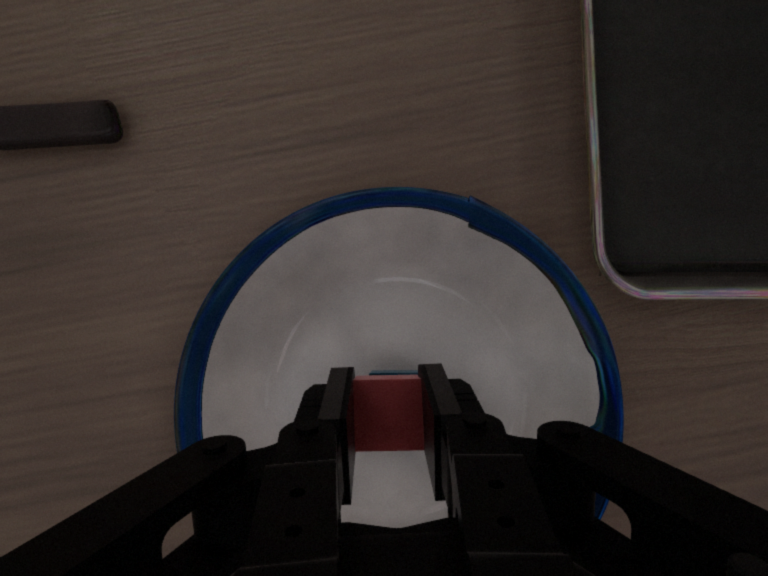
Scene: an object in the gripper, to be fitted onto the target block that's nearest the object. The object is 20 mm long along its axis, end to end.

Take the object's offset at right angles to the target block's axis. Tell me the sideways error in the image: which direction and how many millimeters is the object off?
Left, 4 mm
